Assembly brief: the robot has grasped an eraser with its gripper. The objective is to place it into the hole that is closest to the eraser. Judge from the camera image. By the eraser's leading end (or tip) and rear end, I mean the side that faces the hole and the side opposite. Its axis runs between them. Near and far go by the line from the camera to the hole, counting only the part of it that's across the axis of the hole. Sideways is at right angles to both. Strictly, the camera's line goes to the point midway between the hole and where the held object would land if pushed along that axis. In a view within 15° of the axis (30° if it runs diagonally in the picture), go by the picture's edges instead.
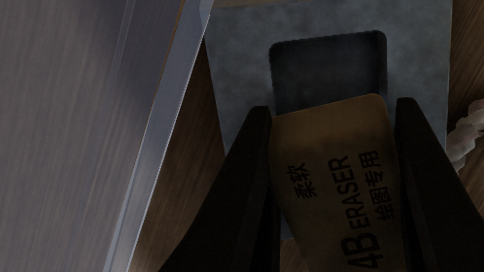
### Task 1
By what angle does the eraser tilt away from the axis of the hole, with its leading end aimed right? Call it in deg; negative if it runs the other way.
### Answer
12
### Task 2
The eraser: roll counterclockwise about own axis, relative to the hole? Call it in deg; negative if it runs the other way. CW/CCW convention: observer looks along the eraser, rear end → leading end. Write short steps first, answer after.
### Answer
Across its leading end, its midline runs from [291, 185] to [400, 162]
Matched to the hole, that would run from [289, 176] to [401, 172]
So it's rolled about 13° counterclockwise
So: 13
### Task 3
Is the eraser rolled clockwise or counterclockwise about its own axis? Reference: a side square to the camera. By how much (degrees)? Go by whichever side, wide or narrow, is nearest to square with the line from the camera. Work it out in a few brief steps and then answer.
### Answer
Across its leading end, its midline runs from [291, 185] to [400, 162]
Square to the camera, that would run from [289, 176] to [401, 173]
So it's rolled about 13° counterclockwise
So: 13 deg counterclockwise
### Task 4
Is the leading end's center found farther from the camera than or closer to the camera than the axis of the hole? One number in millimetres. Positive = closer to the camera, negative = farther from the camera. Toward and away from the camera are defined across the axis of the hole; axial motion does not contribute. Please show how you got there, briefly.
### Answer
Leading end at [345, 174], hole at [333, 119]
Gap along the axis ≈ 12.0 mm
Pushed straight in, it lands at [335, 148]
Its miss has a component of 28.0 px farther from the camera
Scale that way ≈ 3.72 px/mm
Offset = 28.0 / 3.72 = 7.5 mm
So: -7.5
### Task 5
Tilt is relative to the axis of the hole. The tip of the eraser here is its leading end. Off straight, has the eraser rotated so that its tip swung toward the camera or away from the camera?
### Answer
Toward the camera
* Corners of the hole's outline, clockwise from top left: [267, 43], [386, 28], [388, 184], [286, 199]
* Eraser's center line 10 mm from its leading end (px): [346, 205]
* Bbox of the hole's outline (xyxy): [267, 28, 388, 199]
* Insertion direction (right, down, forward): [-0.15, -0.47, 0.87]
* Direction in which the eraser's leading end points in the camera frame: [0.02, -0.59, 0.80]
